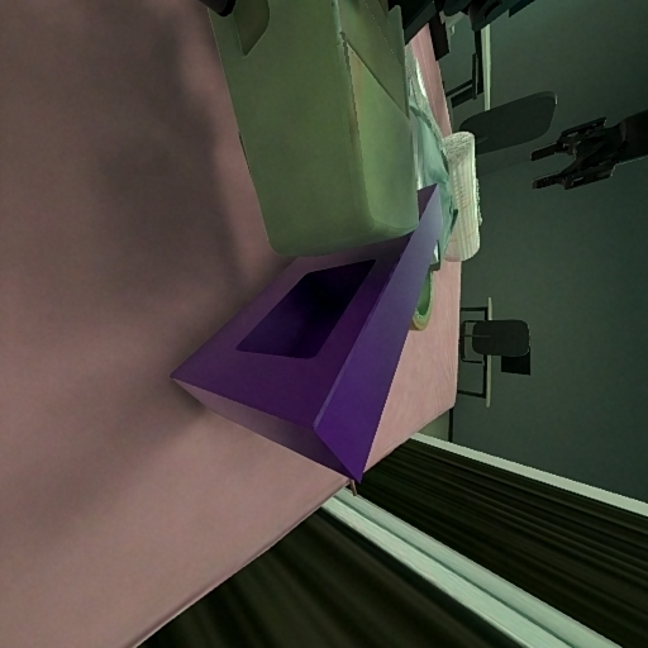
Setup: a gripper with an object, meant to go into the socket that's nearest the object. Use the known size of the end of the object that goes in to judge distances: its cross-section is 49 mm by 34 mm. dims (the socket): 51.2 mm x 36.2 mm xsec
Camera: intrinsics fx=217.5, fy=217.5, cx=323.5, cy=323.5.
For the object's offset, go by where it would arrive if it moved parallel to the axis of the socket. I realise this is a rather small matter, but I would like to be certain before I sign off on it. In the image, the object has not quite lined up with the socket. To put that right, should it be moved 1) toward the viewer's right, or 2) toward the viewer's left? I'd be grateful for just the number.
2
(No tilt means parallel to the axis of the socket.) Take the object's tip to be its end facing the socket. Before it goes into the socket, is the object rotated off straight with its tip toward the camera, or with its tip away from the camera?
It's rotated with its tip toward the camera.
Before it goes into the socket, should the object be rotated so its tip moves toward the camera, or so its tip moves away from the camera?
It should be rotated so its tip moves away from the camera.
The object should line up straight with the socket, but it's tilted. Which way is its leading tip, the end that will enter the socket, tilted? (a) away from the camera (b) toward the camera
b
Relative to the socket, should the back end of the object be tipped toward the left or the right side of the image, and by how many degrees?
Toward the left side, 13.5 degrees
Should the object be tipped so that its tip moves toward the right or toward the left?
Its tip should move toward the right.
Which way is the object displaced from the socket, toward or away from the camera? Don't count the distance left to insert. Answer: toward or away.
away
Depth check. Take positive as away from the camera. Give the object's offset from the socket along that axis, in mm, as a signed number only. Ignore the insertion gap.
+6
